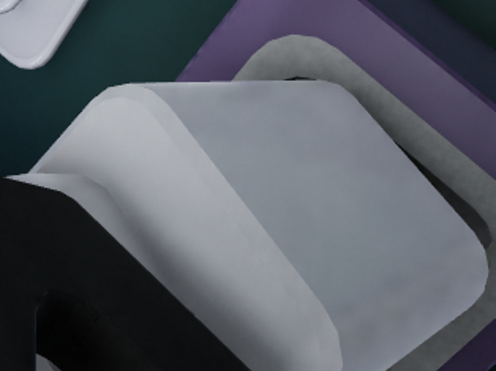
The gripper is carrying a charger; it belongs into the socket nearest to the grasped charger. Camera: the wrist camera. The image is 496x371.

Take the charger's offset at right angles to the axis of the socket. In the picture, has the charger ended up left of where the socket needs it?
No
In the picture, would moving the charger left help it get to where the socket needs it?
Yes
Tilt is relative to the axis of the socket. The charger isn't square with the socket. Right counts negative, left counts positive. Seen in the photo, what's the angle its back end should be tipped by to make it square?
-11°
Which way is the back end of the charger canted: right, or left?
It's canted left.
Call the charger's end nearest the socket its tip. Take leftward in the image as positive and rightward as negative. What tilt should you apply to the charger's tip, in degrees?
11°
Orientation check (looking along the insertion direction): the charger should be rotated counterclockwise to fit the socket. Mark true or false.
True
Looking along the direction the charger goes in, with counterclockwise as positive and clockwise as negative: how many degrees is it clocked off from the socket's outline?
-5°
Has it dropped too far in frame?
No
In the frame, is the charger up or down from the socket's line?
It's up from the line in the frame.
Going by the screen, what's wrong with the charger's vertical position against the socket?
It's high
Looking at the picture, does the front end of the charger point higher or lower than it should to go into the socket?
lower
